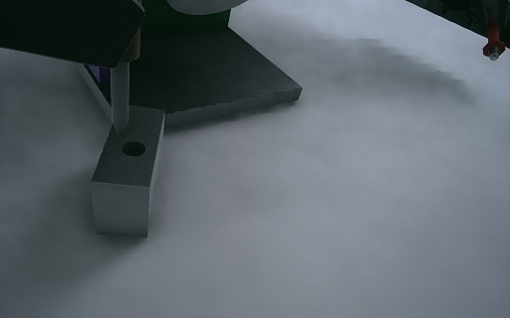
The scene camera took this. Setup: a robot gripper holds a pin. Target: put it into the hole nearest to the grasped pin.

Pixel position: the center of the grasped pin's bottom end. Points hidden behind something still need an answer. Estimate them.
(120, 132)

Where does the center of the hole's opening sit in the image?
(133, 148)

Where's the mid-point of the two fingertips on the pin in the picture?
(125, 20)

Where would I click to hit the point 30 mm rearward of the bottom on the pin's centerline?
(119, 65)

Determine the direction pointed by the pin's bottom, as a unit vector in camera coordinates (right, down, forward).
[-0.26, 0.71, 0.65]

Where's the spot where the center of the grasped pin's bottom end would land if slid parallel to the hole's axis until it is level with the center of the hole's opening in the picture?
(120, 147)

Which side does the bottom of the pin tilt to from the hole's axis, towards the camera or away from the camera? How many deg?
away, 1°

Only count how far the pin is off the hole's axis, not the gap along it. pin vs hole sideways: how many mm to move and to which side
5.0 mm, right

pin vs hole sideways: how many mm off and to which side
5.0 mm, left

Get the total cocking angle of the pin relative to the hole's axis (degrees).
1°
